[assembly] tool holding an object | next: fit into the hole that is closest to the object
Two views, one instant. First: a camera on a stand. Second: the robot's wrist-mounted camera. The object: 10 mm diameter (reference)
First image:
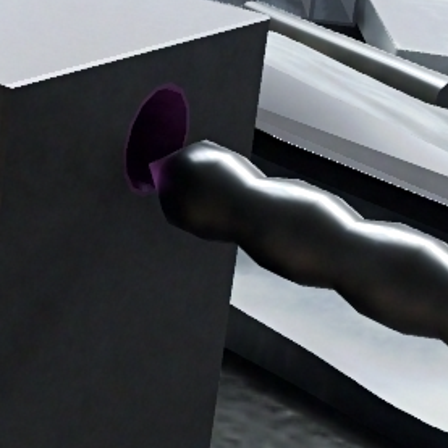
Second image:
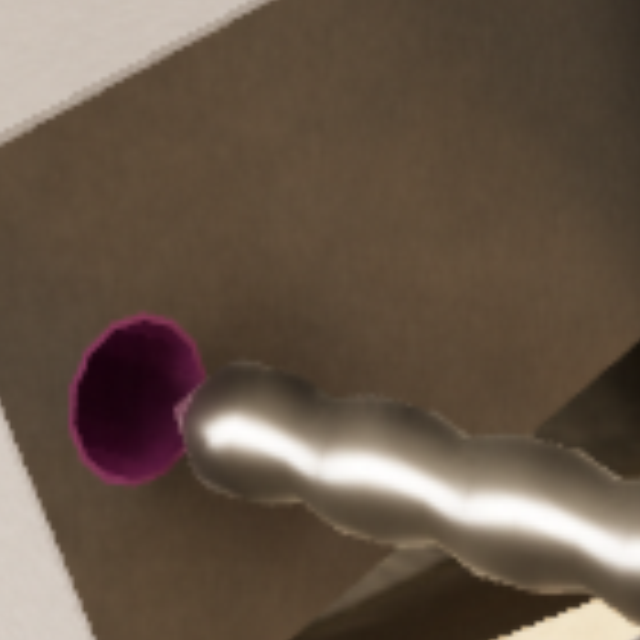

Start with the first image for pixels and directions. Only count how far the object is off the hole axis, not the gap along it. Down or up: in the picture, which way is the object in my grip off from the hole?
down

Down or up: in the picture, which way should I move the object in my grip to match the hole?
up

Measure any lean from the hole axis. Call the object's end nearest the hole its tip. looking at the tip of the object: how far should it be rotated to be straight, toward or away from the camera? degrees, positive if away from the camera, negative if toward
-3°

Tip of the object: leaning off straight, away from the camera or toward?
Away

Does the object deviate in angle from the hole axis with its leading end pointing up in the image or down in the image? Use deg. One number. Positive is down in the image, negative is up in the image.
-5
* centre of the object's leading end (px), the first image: (148, 164)
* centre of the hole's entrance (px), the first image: (157, 139)
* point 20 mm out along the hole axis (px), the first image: (318, 191)
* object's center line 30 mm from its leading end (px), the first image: (385, 270)
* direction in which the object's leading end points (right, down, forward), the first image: [-0.72, -0.31, 0.62]
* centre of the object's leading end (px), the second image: (173, 408)
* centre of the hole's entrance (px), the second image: (139, 400)
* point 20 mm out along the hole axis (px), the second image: (336, 453)
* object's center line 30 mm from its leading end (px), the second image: (504, 505)
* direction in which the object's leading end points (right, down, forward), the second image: [-0.84, -0.25, 0.48]
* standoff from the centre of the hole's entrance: 0 mm
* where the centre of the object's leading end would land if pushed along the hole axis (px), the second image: (169, 406)
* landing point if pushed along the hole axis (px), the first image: (145, 163)
